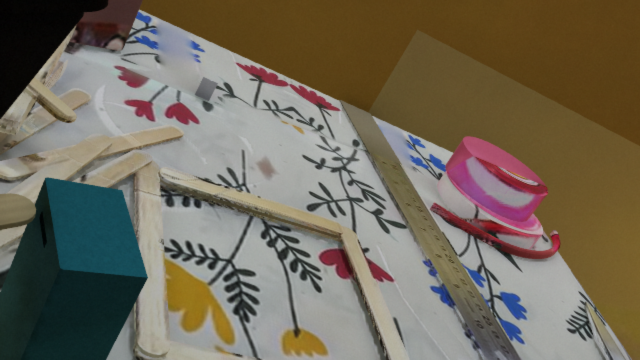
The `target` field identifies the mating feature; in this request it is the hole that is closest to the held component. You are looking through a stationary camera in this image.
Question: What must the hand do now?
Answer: Swing the held component's tail end 18.0° up in the image and 8.9° away from the camera, pivoting on its leading end. Shift the held component 0.0056 m down in the image and 0.0055 m toward the camera. Then guide it straight in.
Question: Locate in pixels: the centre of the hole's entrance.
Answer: [43, 229]
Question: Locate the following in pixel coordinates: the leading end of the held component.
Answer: [33, 206]
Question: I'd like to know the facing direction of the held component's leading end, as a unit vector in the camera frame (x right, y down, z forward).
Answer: [0.70, -0.14, 0.70]
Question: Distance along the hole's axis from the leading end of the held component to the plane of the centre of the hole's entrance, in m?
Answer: 0.0020 m
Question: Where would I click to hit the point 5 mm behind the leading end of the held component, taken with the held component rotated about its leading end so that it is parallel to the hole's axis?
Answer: [14, 203]
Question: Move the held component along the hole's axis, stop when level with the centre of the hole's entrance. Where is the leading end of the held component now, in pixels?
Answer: [41, 207]
